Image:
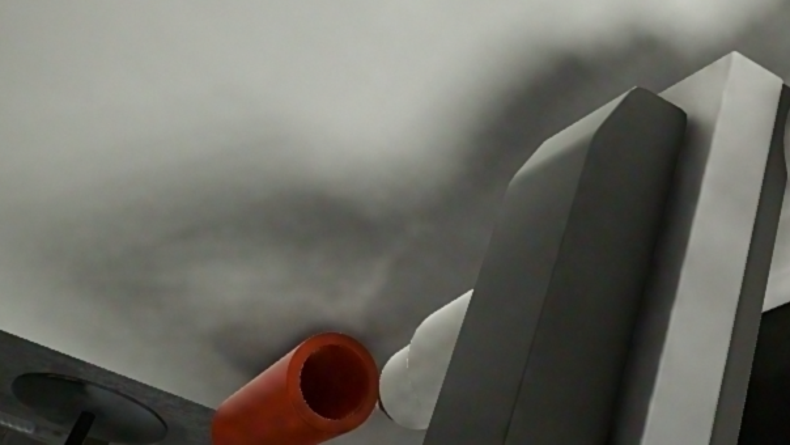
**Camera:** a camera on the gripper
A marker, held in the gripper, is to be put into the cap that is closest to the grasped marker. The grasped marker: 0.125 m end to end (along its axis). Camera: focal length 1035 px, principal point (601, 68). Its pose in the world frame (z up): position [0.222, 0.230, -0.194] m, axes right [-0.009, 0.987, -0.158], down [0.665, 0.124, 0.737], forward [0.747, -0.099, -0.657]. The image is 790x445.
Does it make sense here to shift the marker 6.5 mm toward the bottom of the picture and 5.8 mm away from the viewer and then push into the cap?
No. That move goes the wrong way. Tilt the marker's rear end 7° away from the viewer, pivoting on its leading end. Move the marker 6.5 mm toward the top of the picture and 5.8 mm away from the viewer. Then slide it straight in.
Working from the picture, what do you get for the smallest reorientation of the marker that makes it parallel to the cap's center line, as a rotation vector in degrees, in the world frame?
[-3, -4, -5]
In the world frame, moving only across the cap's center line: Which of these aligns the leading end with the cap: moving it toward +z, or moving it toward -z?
-z
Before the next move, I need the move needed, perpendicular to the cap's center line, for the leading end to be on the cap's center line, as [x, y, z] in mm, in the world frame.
[-0.5, -0.7, -8.7]
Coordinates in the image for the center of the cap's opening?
(335, 381)
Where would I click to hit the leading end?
(382, 405)
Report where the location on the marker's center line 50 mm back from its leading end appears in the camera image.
(555, 318)
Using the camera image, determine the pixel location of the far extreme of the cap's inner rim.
(365, 366)
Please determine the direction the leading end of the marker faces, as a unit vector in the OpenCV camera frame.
[-0.54, 0.43, 0.73]
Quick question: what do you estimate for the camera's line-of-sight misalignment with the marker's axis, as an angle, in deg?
24°
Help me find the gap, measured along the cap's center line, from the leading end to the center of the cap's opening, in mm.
19.4 mm
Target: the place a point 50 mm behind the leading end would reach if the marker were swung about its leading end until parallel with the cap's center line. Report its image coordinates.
(593, 301)
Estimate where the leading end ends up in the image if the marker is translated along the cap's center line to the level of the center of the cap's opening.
(322, 434)
